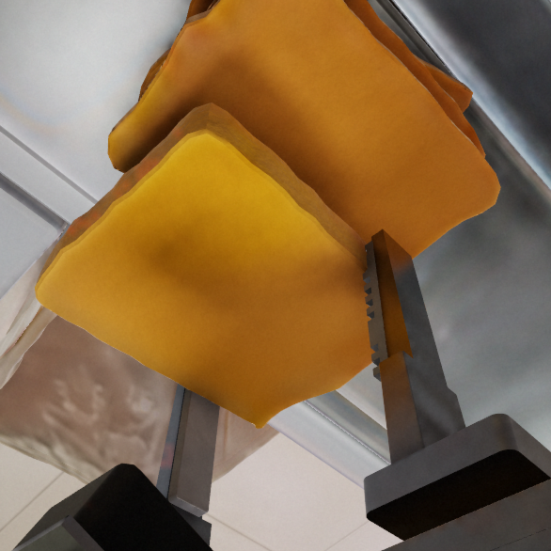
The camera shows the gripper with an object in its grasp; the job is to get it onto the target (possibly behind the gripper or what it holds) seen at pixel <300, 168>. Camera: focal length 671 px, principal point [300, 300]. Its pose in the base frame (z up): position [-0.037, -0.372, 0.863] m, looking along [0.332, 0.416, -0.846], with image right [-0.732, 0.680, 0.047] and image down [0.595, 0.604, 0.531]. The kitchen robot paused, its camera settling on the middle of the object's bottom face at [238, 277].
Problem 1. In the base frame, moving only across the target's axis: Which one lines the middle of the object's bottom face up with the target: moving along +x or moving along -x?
-x
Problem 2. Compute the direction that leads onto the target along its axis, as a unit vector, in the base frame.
[0.00, 0.00, -1.00]
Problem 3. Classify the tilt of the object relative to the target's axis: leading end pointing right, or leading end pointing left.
right
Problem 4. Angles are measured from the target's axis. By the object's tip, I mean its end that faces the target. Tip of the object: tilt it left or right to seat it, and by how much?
Left by 2°
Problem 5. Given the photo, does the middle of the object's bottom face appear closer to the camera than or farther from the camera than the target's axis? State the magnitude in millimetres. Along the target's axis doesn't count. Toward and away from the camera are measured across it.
farther, 24 mm
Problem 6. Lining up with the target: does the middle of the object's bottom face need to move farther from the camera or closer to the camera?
closer
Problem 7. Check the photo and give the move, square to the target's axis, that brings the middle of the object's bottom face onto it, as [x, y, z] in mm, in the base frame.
[-29.2, -5.9, 0.0]
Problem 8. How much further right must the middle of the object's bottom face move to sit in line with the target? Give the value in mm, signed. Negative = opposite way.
+17
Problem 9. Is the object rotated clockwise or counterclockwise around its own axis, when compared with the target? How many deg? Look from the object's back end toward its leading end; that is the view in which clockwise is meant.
0°
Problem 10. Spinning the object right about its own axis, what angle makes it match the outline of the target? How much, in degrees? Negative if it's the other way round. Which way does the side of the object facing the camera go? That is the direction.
0
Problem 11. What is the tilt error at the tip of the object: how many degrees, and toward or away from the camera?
11° toward the camera
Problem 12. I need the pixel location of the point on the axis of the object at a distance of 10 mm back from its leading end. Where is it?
[236, 303]
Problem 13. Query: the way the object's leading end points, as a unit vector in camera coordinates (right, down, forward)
[-0.01, -0.68, 0.73]
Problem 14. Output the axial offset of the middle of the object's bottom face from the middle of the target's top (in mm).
16 mm
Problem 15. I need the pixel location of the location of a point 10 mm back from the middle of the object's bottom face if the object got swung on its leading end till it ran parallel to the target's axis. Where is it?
[237, 297]
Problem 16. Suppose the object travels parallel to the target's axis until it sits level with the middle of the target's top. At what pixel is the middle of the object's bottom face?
[240, 249]
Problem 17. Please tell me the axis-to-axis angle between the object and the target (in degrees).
11°
